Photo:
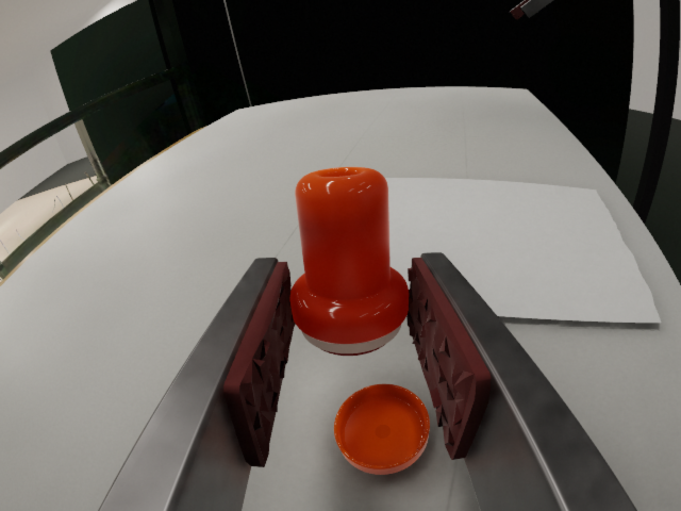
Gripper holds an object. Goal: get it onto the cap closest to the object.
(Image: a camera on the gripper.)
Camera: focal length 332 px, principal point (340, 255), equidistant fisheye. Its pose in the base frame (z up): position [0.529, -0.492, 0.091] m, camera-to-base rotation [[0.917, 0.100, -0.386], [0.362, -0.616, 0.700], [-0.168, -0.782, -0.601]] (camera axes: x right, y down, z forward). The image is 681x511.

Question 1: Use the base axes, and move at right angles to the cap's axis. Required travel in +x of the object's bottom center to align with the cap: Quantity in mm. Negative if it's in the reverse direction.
9.0
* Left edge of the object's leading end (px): (304, 332)

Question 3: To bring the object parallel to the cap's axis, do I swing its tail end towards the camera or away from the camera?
Towards

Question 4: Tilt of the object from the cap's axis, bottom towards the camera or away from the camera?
Towards

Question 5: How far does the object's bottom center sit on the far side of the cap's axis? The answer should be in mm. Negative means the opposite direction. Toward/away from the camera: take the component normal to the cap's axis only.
14.7
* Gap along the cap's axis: 24.3 mm

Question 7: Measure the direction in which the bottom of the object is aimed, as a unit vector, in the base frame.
[0.00, -0.25, -0.97]

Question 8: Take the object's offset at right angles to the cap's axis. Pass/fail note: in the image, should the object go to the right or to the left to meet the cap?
To the right

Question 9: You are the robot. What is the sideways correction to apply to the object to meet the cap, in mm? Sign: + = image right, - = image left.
+2.2 mm
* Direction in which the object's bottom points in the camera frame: [0.07, 0.91, 0.41]

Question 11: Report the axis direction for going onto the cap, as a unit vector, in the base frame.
[0.00, 0.00, -1.00]

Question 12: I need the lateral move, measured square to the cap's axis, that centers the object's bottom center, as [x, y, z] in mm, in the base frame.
[9.0, -11.8, 0.0]
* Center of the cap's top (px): (381, 423)
